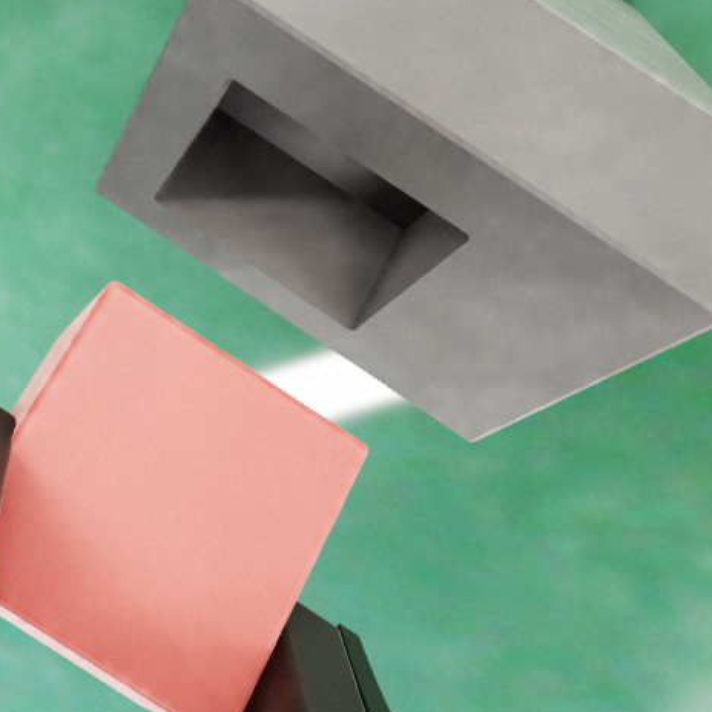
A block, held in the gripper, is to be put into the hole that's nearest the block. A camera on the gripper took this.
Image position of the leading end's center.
[199, 384]

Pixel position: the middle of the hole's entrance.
[296, 216]

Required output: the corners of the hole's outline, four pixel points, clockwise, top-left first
[228, 75], [472, 237], [352, 332], [152, 198]

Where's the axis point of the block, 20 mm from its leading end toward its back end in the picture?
[120, 525]

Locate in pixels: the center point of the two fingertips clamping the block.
[103, 556]

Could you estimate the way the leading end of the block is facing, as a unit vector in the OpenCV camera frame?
[0.49, -0.78, 0.39]

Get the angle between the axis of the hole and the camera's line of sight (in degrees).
57

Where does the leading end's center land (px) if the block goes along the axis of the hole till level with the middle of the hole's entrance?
[297, 218]

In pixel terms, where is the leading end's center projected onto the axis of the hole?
[198, 382]

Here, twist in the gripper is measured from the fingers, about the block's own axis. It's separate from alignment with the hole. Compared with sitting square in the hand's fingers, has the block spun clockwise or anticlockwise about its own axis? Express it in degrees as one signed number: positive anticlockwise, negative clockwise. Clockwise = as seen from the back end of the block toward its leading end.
7

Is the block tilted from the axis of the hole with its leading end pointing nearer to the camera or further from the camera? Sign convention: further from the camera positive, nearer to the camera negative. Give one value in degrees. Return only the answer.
-8

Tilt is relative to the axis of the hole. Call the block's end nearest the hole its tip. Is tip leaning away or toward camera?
toward

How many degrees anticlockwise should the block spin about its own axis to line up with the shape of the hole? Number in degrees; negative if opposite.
4

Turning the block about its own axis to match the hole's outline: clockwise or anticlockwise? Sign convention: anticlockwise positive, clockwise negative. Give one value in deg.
4
